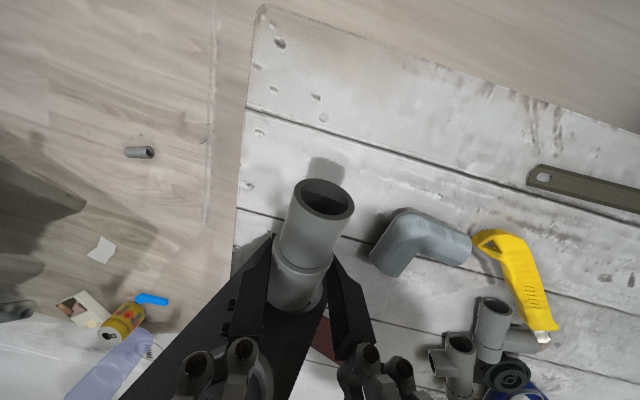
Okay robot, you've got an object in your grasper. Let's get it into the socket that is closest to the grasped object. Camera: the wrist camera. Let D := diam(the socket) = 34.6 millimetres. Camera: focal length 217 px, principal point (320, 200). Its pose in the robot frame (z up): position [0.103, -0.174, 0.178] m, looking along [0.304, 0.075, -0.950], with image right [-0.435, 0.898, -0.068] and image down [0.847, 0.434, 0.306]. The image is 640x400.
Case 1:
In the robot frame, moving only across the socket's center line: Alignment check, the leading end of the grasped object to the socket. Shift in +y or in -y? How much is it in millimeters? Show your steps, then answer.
Move right ≈ 3.2 mm, along [-0.14, 0.99, 0.03]
Move away from the camera ≈ 5.6 mm, along [-0.29, -0.01, -0.96]
y: 3.2 × 0.99 + 5.6 × -0.01 = 3.1 mm
So: +y, 3.1 mm

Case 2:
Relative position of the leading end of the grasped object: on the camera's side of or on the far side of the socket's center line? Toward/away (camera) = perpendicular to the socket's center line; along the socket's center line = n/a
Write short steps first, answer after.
Leading end at (288, 285), socket at (294, 283)
Gap along the axis ≈ 5.4 mm
Pushed straight in, it lands at (287, 289)
Its miss has a component of 7.5 px towards the camera
Scale that way ≈ 1.34 px/mm
Offset = 7.5 / 1.34 = 5.6 mm
So: Camera's side

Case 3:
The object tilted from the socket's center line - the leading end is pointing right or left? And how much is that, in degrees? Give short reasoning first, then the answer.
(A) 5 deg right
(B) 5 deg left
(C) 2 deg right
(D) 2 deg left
Leading end at (288, 285)
50 mm back along its center line: (308, 236)
If it were straight, that would be at (305, 232)
The difference has a component of 4.0 px right
At about 1.9 px/mm, that's 4.0 / 1.9 = 2.1 mm
Its back end leans asin(2.1 / 50) = 2° that way, so its leading end points left
So: D

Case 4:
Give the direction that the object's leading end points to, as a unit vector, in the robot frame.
[0.94, 0.10, -0.32]

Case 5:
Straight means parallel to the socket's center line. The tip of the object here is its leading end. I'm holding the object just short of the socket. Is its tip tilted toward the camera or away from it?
Away from the camera.

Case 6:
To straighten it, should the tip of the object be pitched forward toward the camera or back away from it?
The tip should be pitched forward toward the camera.

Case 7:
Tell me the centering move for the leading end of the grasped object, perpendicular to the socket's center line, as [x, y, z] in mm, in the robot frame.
[-2.1, 3.1, -5.2]

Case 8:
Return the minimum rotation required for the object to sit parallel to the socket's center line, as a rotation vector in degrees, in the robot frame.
[1, -2, 2]
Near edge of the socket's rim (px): (286, 307)
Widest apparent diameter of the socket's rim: 50 px
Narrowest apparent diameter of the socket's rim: 45 px
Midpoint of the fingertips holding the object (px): (299, 240)
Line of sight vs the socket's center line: 33 deg
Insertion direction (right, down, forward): [-0.26, 0.78, 0.57]
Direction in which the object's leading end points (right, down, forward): [-0.30, 0.74, 0.60]
